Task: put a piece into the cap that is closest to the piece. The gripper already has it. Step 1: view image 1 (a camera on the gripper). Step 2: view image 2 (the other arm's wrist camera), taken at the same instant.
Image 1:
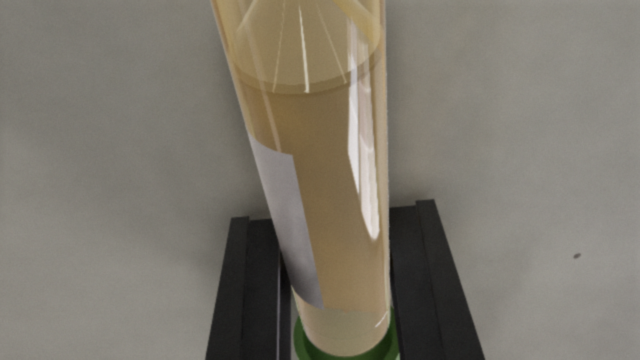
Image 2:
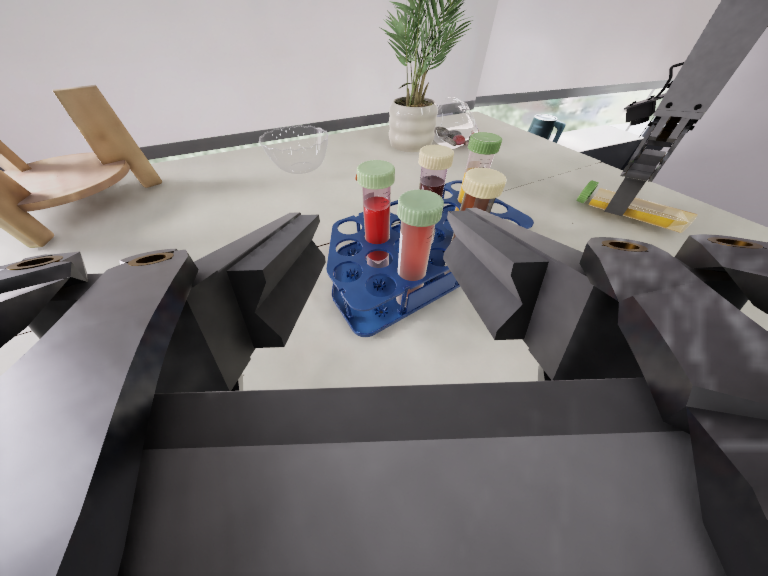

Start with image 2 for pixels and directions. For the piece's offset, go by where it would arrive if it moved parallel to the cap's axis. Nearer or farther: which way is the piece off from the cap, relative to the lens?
Farther
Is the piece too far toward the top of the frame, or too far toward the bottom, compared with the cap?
Too far toward the bottom
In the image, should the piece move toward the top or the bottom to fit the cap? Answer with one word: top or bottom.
top
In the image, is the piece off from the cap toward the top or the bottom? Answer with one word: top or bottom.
bottom
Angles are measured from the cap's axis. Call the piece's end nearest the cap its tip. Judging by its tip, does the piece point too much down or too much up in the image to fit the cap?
down
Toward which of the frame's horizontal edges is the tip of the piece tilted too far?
Toward the bottom edge
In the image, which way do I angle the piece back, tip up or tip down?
Tip up
